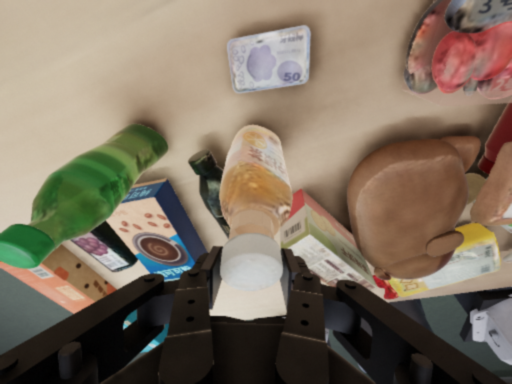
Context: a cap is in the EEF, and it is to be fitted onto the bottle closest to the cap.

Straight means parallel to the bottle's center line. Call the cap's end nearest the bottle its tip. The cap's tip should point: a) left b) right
b
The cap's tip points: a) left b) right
a
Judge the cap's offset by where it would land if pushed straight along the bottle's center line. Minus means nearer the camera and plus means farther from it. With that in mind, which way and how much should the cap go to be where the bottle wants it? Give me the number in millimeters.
+3.6 mm
